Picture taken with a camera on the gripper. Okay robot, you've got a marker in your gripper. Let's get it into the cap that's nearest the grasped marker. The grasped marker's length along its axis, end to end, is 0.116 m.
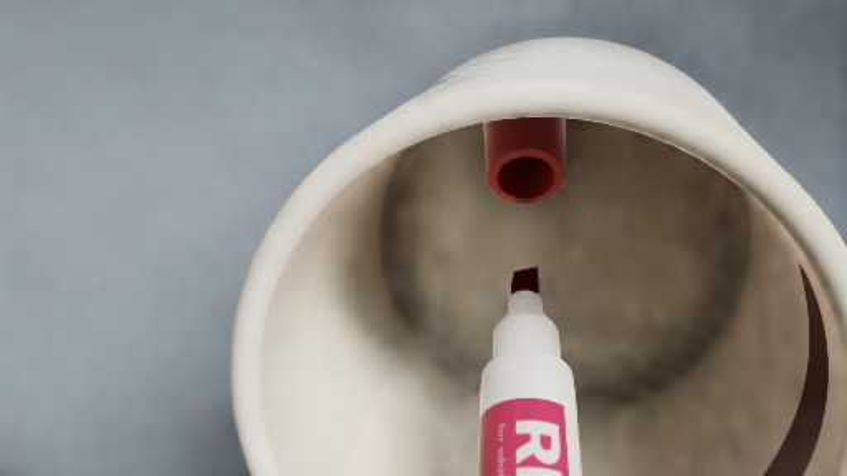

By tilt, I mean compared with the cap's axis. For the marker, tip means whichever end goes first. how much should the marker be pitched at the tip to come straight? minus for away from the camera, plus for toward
+2°
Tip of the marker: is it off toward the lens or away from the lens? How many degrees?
Away from the lens, 2°
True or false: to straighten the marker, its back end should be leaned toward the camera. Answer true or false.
false
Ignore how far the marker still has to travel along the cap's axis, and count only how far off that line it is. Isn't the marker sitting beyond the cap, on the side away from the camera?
Yes
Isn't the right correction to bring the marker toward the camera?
Yes
